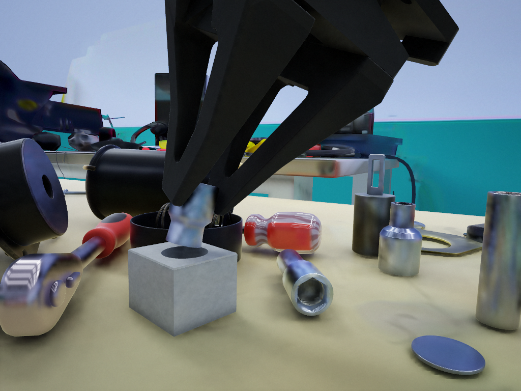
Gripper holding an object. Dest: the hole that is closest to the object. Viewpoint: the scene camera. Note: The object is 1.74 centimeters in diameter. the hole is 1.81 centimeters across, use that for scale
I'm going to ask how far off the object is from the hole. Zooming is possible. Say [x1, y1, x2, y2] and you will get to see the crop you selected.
[110, 160, 230, 280]
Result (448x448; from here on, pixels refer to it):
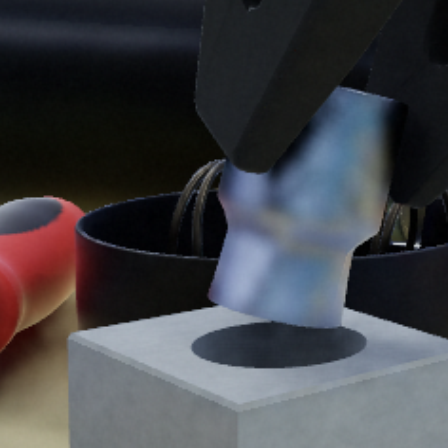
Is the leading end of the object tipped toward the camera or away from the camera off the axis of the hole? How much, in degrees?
6.2 degrees toward
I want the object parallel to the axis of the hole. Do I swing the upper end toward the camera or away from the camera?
toward
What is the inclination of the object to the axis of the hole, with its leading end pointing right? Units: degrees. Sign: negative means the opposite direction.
-13.5
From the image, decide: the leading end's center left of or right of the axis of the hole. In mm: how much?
0.6 mm left
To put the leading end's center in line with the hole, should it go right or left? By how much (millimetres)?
0.6 mm right
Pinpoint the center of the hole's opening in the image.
(280, 343)
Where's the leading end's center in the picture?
(274, 311)
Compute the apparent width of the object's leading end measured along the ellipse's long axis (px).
136
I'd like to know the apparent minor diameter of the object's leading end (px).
19
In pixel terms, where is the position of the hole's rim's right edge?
(367, 340)
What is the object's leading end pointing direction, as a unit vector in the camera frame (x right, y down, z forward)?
[-0.23, 0.97, -0.04]
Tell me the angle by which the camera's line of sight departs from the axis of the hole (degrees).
74.4
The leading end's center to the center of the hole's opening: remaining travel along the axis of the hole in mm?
2.9 mm
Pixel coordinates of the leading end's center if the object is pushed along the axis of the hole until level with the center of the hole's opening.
(274, 338)
